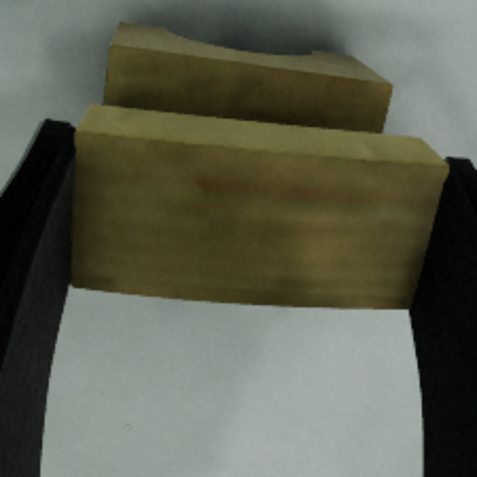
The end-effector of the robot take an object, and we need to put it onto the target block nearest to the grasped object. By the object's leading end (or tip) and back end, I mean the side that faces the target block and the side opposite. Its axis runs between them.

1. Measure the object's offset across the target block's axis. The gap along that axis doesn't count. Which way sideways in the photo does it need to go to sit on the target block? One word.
right

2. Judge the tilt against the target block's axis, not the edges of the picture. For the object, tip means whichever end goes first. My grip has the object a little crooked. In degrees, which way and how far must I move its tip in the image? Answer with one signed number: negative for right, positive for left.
3°

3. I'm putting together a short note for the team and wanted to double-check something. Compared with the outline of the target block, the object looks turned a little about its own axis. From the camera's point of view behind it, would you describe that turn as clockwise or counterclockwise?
Counterclockwise

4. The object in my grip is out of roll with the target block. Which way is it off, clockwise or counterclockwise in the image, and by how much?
Counterclockwise, by 3°.

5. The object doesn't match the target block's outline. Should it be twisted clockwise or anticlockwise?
clockwise

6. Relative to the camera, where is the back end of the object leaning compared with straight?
Toward the camera

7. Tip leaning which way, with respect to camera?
Away from the camera.

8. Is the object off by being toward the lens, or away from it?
Away from the lens, 5 mm.

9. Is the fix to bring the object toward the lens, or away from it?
Toward the lens, 5 mm.
